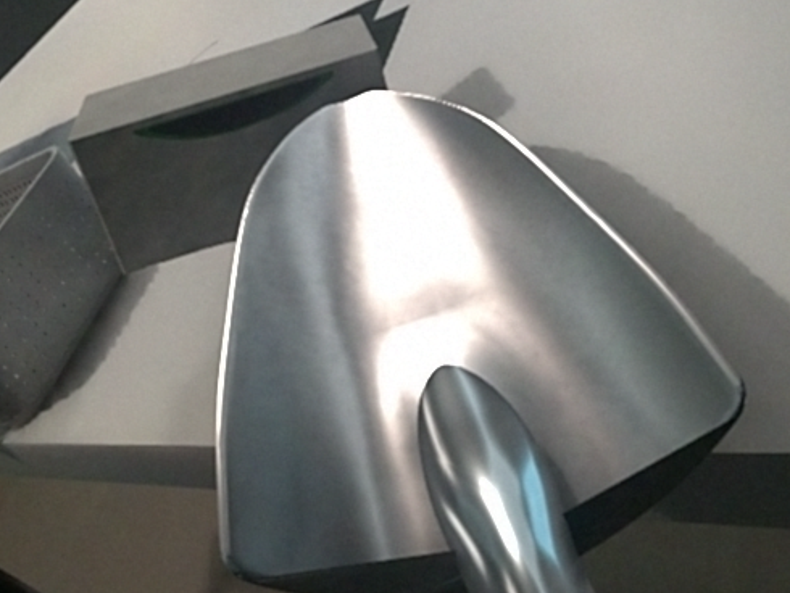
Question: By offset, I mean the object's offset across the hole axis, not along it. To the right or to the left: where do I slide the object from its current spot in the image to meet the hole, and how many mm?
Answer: To the left, 33.5 mm
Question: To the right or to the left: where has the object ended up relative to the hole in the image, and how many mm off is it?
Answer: To the right, 33.5 mm
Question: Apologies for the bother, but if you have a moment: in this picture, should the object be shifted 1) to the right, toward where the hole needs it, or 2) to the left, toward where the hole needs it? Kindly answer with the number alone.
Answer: 2
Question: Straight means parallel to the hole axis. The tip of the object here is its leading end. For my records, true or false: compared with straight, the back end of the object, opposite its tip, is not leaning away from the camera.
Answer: False
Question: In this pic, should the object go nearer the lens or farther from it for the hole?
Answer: Farther
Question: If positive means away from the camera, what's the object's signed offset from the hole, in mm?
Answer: -4.3 mm
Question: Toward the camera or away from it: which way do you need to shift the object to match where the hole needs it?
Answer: Away
